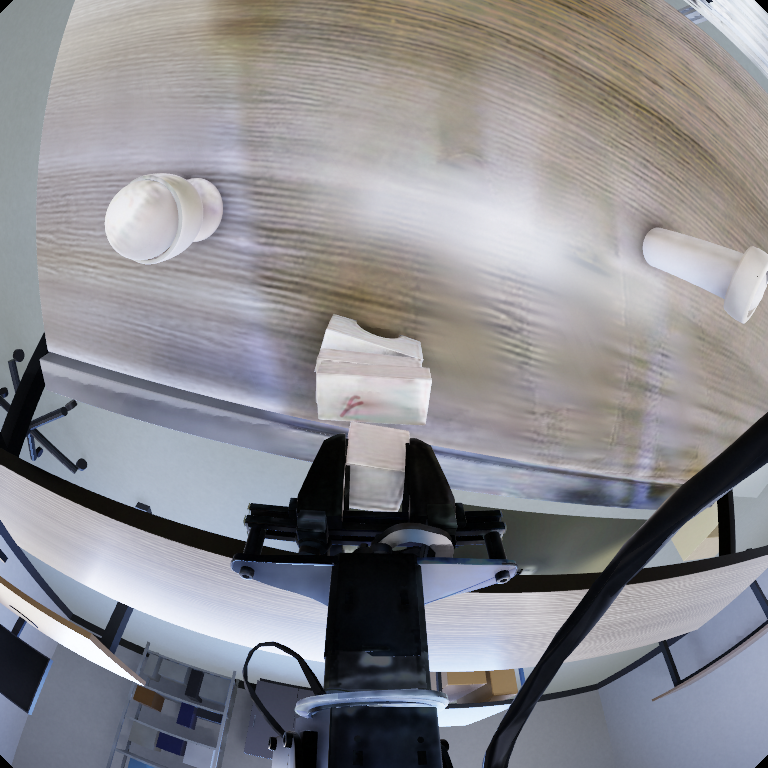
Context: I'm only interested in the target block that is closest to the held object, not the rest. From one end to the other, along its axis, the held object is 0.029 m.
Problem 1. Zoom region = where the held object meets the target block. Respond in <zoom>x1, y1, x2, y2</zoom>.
<zoom>320, 310, 550, 540</zoom>
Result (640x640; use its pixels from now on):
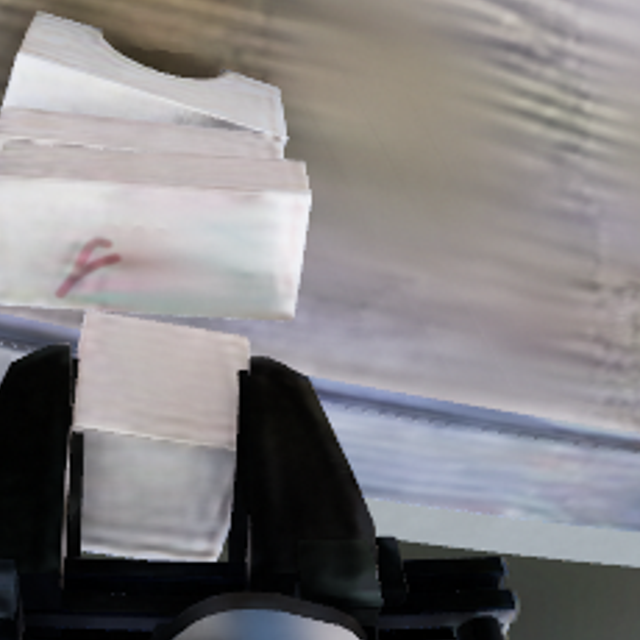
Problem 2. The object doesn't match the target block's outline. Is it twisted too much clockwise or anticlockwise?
clockwise
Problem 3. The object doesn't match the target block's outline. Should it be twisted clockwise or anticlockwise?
anticlockwise
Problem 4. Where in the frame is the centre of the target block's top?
(146, 253)
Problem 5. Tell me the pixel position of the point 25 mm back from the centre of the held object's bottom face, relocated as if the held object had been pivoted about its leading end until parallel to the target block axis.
(145, 481)
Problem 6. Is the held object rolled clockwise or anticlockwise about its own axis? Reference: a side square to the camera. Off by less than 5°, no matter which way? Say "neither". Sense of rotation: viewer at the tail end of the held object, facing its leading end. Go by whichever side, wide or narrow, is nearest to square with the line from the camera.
Clockwise
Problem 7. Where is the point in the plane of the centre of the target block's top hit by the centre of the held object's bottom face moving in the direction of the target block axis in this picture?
(156, 310)
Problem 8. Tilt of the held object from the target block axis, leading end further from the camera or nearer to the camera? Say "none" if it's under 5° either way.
none
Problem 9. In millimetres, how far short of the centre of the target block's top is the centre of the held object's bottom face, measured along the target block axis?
23 mm
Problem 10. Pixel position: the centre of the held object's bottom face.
(151, 383)
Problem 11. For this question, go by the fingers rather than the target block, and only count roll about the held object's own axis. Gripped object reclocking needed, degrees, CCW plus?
+9°
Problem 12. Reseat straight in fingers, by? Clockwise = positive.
-9°
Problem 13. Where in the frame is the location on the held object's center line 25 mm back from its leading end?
(149, 484)
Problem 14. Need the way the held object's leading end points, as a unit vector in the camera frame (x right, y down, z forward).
[-0.01, -0.51, 0.86]
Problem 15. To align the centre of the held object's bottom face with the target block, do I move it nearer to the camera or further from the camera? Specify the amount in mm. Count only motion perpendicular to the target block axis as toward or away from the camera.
Nearer, 13 mm
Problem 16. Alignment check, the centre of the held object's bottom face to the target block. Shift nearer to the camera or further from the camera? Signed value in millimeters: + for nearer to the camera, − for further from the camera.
13
